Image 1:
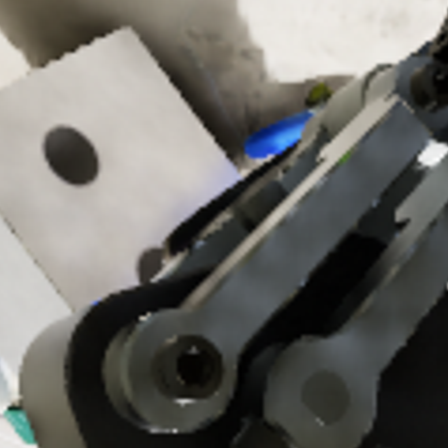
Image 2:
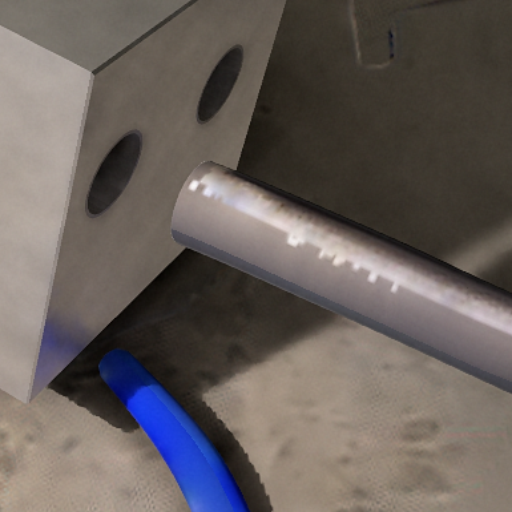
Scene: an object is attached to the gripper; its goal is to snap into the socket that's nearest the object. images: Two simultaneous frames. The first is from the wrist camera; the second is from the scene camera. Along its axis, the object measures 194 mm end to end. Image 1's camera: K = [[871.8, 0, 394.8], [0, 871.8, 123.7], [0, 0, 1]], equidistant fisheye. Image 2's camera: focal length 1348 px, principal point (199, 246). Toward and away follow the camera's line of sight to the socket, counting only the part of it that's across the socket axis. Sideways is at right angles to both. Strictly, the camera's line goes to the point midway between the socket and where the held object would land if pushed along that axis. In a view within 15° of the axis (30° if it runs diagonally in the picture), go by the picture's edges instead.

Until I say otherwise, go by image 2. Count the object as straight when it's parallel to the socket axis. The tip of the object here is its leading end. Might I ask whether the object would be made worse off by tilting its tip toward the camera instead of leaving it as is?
No
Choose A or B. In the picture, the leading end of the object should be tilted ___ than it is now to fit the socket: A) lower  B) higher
B
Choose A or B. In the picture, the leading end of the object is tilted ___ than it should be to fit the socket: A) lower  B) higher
A
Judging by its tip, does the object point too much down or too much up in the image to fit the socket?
down
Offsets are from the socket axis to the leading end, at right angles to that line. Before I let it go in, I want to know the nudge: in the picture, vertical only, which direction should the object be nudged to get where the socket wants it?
Down
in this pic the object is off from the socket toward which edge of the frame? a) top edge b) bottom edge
a
